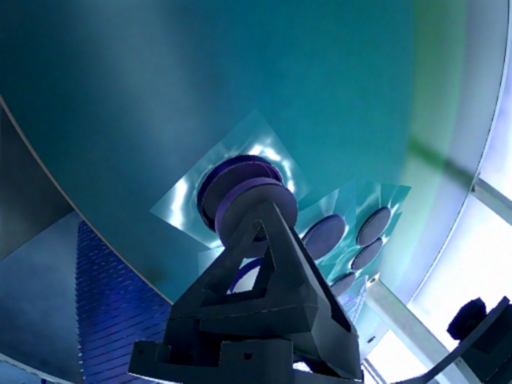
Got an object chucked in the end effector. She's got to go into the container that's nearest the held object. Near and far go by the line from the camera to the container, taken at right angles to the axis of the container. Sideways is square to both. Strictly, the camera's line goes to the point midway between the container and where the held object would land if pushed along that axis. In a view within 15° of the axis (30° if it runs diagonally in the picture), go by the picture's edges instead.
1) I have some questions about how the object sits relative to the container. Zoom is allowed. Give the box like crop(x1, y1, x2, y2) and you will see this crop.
crop(140, 140, 310, 310)
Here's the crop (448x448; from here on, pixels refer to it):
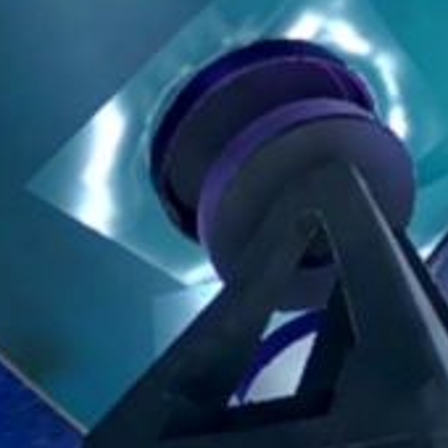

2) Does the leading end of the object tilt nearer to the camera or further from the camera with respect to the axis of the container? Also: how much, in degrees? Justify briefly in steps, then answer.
If it were straight, the object would be seen about 48° from end-on
It's seen about 38° from end-on
Its rear end leans 48 - 38 = 10° nearer to the camera, so its leading end points further from the camera
Answer: 10 degrees further

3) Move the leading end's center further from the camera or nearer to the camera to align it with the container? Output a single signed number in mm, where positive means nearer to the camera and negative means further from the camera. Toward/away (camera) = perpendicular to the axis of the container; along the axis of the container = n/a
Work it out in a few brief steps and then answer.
Leading end at (300, 198), container at (274, 161)
Gap along the axis ≈ 11.3 mm
Pushed straight in, it lands at (281, 173)
Its miss has a component of 12.9 px further from the camera
Scale that way ≈ 2.74 px/mm
Offset = 12.9 / 2.74 = 4.7 mm
Answer: +4.7
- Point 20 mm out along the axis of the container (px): (310, 208)
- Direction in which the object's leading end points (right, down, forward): [-0.42, -0.40, 0.82]
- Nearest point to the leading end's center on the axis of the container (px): (294, 187)
